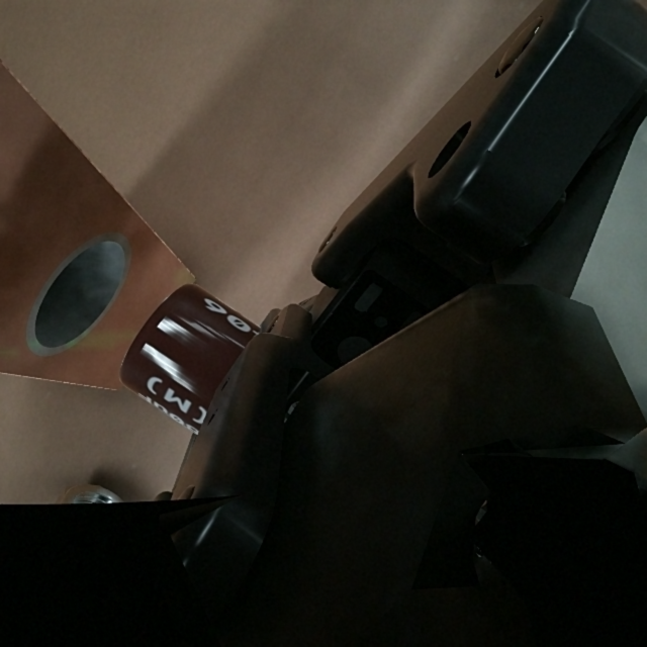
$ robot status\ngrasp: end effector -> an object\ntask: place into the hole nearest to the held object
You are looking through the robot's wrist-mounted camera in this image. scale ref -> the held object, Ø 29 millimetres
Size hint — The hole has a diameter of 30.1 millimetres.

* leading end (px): (156, 331)
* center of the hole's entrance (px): (83, 295)
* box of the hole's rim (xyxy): [35, 241, 124, 347]
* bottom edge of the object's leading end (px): (119, 382)
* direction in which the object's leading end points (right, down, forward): [-0.83, -0.56, 0.01]
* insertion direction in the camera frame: [-0.85, -0.53, 0.09]
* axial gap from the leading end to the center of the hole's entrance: 20.9 mm
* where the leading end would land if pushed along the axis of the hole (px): (85, 285)
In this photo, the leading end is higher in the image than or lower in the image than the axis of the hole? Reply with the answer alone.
higher
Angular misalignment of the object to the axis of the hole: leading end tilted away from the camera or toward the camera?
toward
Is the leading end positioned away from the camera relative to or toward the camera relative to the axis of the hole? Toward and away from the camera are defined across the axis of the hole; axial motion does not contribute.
toward
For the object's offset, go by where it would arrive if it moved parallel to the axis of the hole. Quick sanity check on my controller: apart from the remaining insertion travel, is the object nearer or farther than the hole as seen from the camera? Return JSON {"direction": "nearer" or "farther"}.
{"direction": "nearer"}
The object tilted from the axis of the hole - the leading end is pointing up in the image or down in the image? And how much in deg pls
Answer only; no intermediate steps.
up, 1 deg
